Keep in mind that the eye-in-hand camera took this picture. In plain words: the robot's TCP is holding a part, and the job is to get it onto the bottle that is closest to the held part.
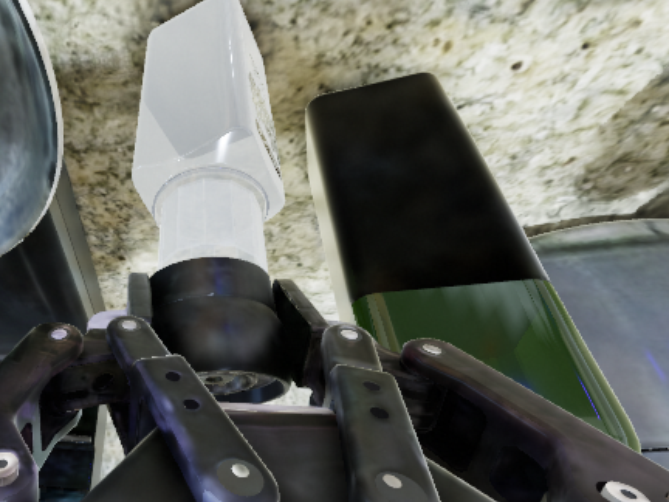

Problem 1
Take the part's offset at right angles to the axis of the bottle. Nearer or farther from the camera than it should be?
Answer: farther

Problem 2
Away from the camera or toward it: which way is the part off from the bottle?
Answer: away

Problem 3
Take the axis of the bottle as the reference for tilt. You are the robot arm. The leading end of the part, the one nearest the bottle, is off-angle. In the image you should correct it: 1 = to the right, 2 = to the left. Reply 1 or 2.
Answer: 1

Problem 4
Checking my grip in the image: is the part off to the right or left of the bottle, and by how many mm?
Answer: Left, 1.9 mm

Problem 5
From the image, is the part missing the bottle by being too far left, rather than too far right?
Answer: Yes

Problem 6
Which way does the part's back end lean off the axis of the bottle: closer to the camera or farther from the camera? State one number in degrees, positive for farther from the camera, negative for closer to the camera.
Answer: 6

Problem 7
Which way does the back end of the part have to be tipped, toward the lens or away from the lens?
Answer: Toward the lens
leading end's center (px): (205, 288)
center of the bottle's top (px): (210, 275)
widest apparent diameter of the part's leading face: 127 px
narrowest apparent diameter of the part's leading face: 58 px
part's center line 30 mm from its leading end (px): (213, 366)
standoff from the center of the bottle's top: 4.8 mm
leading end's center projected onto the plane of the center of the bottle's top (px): (205, 278)
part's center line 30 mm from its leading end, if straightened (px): (206, 362)
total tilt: 7°
